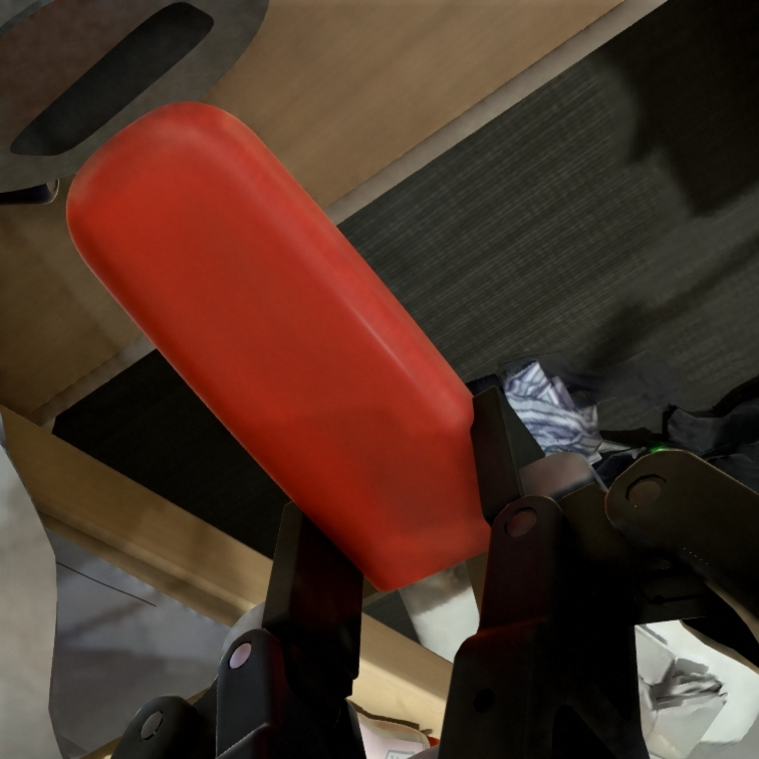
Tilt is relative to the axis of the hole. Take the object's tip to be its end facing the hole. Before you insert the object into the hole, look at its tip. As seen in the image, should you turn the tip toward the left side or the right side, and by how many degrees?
The right side, 6 degrees
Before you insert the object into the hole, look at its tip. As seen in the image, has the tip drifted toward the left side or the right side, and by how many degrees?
The left side, 6 degrees
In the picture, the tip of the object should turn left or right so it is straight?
right
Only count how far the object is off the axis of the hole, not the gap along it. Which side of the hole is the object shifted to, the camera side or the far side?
The camera side, 2.7 mm.
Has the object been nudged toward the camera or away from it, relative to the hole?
Toward it
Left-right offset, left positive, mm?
4.2 mm
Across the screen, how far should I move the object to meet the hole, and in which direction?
4.2 mm to the right
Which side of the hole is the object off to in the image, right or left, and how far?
Left, 4.2 mm
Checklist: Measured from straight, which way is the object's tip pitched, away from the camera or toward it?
The tip is pitched 16° toward the camera.
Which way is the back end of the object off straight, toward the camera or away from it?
Away from the camera, by 16°.
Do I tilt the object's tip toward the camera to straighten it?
No.
